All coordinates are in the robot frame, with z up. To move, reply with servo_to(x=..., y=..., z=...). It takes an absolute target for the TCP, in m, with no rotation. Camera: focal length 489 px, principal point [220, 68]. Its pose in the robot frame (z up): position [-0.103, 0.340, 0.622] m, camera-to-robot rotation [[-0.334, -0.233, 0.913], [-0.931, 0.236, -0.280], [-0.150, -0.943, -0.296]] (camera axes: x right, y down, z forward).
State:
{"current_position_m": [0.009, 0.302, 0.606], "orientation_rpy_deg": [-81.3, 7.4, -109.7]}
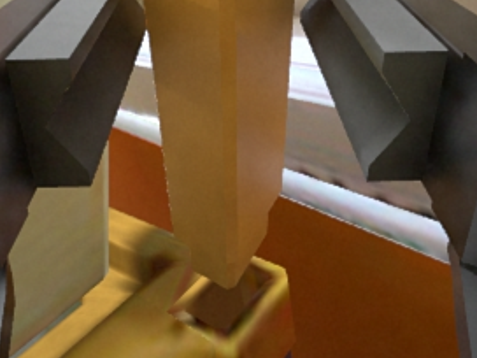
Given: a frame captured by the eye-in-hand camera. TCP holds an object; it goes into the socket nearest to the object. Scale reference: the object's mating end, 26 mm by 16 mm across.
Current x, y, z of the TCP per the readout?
[0.009, 0.302, 0.606]
